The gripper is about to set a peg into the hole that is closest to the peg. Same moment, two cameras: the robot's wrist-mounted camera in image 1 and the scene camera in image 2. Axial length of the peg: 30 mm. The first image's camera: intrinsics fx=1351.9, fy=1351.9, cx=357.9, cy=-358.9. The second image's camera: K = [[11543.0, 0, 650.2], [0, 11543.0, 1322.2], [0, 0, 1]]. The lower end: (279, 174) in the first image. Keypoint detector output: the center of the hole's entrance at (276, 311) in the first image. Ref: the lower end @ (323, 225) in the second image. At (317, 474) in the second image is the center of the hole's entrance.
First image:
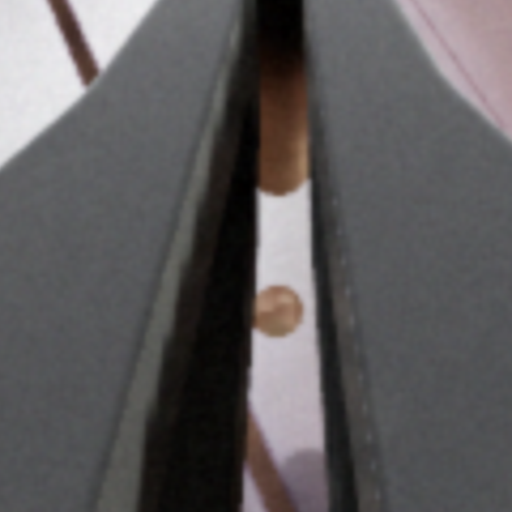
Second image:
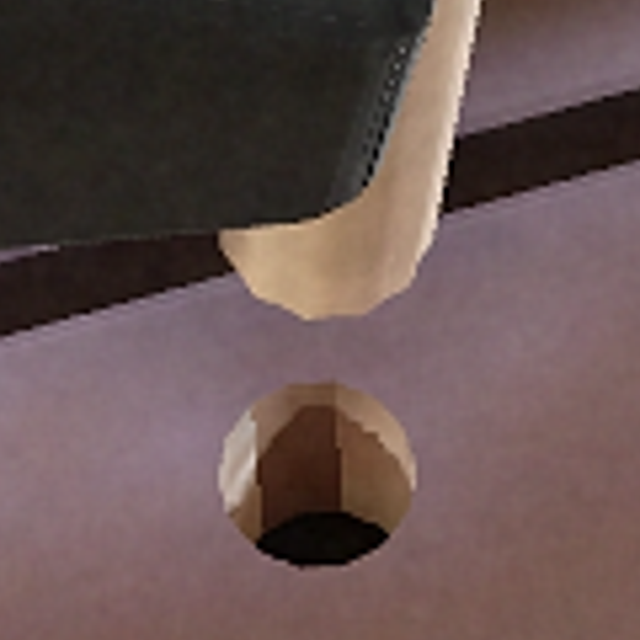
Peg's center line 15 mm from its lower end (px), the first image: (279, 59)
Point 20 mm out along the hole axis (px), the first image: (280, 192)
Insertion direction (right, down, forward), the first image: [-0.05, 0.83, 0.56]
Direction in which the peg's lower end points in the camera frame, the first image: [-0.03, 0.86, 0.50]
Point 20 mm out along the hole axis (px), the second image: (302, 249)
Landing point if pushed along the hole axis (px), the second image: (338, 473)
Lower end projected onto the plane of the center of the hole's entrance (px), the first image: (275, 305)
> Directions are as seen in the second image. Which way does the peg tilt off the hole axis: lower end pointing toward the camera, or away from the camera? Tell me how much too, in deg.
0°
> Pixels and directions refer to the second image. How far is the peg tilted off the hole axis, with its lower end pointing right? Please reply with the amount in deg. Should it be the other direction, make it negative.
-4
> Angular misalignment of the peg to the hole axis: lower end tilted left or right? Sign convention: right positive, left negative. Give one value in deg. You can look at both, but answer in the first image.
1
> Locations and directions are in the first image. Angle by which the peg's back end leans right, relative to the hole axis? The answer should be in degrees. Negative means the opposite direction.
-1
